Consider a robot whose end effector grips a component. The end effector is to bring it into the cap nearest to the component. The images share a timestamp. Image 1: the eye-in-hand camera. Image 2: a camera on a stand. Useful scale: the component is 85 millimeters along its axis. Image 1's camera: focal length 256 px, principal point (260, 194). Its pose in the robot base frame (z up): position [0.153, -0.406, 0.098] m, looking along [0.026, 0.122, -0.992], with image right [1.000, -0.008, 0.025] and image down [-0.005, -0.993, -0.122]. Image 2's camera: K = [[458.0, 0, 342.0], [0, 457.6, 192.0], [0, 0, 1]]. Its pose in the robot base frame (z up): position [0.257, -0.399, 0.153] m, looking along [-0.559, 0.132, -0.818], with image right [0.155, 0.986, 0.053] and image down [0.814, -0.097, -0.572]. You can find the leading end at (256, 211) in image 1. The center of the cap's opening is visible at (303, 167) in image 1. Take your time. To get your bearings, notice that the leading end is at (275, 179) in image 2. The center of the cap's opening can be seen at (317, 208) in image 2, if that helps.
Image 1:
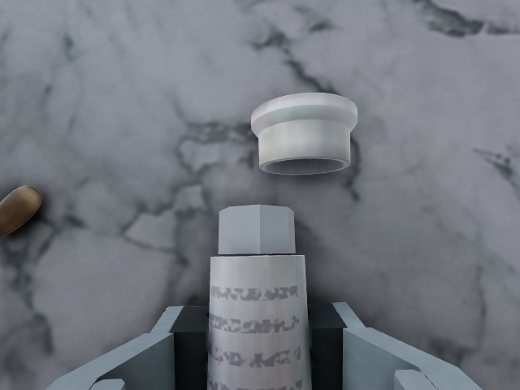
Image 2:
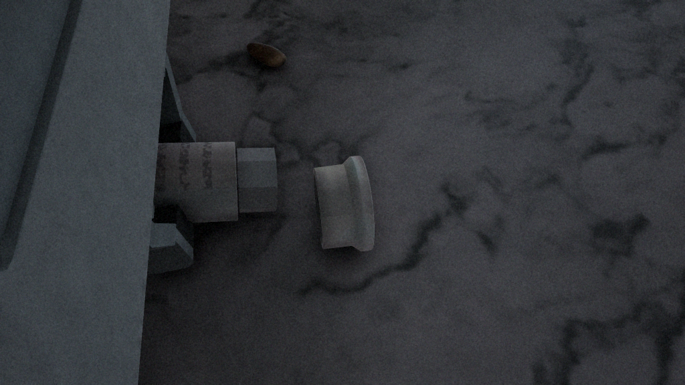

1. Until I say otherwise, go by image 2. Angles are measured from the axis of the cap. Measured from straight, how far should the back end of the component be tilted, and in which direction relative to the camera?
7°, away from the camera
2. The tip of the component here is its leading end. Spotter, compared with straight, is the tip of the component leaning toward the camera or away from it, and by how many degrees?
Away from the camera, 7°
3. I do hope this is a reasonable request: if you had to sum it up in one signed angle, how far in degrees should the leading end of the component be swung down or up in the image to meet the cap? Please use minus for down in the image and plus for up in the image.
+4°
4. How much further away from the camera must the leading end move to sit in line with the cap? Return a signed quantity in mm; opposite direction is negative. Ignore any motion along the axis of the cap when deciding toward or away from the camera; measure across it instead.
-9
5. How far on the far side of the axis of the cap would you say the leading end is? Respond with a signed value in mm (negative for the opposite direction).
9
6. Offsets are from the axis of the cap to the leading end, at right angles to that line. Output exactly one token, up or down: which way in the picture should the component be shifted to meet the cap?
down
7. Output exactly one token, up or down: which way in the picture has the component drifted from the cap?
up
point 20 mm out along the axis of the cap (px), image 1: (305, 229)
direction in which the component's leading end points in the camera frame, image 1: [-0.02, -0.97, 0.23]
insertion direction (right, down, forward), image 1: [-0.01, -1.00, 0.09]
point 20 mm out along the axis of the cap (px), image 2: (261, 215)
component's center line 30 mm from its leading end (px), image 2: (190, 182)
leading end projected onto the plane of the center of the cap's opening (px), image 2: (312, 175)
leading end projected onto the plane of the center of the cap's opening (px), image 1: (256, 168)
